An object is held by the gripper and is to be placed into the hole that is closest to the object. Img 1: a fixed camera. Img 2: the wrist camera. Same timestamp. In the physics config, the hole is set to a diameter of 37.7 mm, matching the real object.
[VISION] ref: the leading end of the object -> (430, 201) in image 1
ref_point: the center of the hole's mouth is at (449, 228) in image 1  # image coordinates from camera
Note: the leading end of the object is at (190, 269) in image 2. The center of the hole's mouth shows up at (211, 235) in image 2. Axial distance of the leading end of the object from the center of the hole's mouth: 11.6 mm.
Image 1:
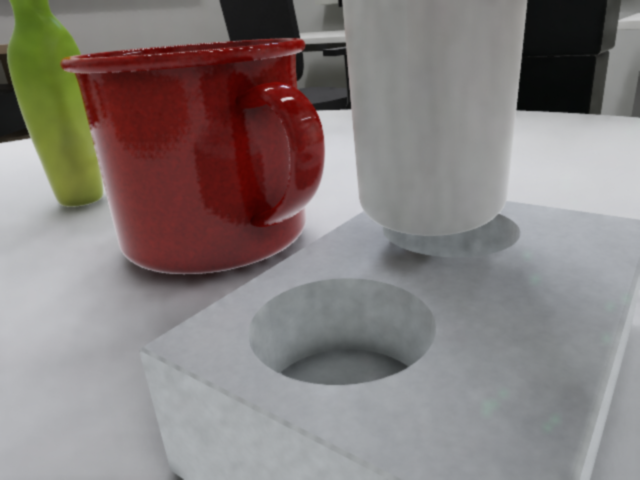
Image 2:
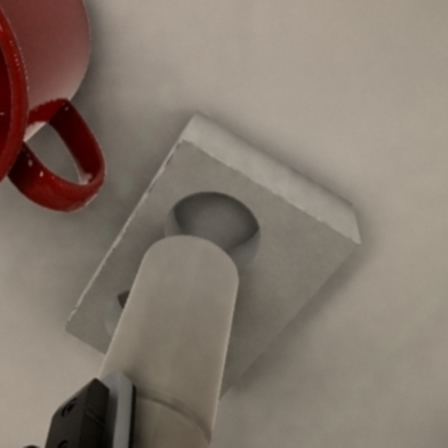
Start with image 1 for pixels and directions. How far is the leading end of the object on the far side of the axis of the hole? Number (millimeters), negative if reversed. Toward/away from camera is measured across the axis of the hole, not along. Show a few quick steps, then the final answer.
Image 1: leading end at (430, 201), hole at (449, 228)
Image 2: leading end at (190, 269), hole at (211, 235)
Let g be the gap along the axis, d the offset away from image 1's camera, and s the offset to the right in image 1
s ≈ -5.1 mm
In image 1 it looks 6.8 mm out along the axis: 0.92 g + 0.39 d + 0.01 s = 6.8
In image 2 it looks 14.9 mm out along the axis: 0.51 g - 0.86 d - 0.06 s = 14.9
Solving: g = 11.7 mm, d = -10.0 mm
Answer: -10.0
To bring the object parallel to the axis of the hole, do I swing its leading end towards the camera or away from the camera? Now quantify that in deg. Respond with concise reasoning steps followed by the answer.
Leading end at (430, 201)
30 mm back along its center line: (431, 86)
If it were straight, that would be at (433, 81)
The difference has a component of 2.8 px towards the camera
At about 0.57 px/mm, that's 2.8 / 0.57 = 4.9 mm
Its rear end leans asin(4.9 / 30) = 9° that way, so its leading end points away from the camera
Answer: Towards, 9°
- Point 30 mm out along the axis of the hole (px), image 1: (453, 121)
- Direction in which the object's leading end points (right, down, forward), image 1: [0.12, 0.83, 0.54]
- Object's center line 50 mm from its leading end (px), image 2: (160, 378)
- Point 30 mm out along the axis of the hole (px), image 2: (200, 278)
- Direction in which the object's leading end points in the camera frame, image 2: [0.25, -0.54, 0.80]
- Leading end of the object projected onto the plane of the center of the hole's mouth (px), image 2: (195, 253)
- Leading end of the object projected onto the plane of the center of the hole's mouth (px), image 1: (430, 242)
